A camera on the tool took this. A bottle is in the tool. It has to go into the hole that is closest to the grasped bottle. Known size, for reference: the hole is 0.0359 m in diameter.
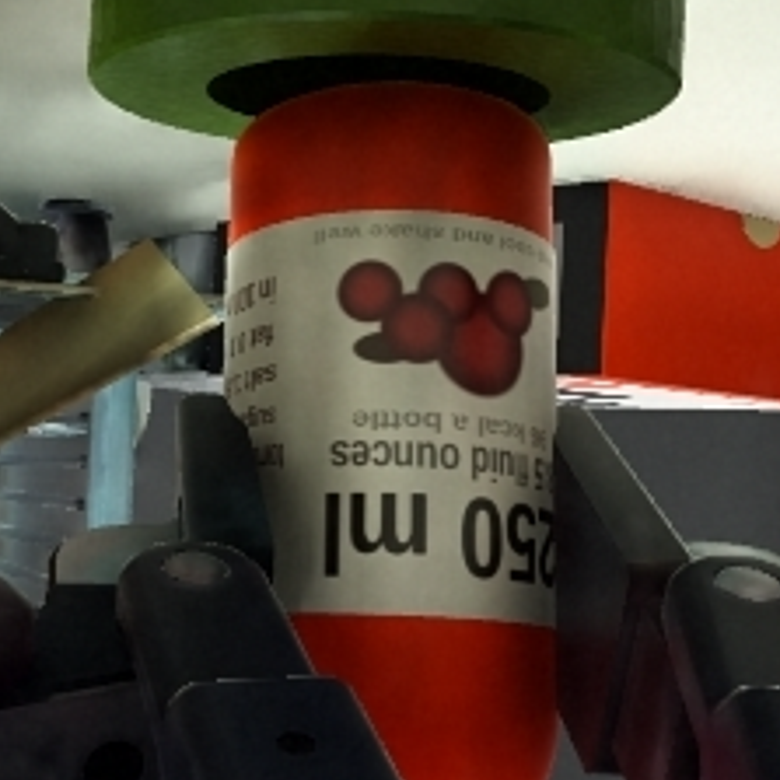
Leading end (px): [389, 131]
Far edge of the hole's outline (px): [374, 131]
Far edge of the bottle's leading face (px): [386, 181]
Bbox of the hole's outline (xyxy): [206, 54, 550, 131]
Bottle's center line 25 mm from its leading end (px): [387, 357]
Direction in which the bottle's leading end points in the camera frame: [0.04, -0.98, 0.20]
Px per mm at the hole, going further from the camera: 2.1
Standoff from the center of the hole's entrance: 0.29 cm
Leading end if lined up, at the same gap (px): [374, 124]
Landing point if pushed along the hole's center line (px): [390, 104]
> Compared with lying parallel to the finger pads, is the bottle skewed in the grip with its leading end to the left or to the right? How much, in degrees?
1° right
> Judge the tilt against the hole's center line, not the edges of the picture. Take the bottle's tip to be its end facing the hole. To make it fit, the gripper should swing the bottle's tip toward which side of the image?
Right
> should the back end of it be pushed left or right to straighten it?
left
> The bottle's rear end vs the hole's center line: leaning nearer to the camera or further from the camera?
Nearer
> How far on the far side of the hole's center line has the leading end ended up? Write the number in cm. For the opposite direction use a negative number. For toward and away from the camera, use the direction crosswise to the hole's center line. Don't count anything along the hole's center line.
+0.34
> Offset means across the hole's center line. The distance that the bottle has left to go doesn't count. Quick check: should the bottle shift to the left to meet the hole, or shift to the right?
It should shift to the left.
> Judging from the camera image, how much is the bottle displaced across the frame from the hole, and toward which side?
1.6 mm toward the right
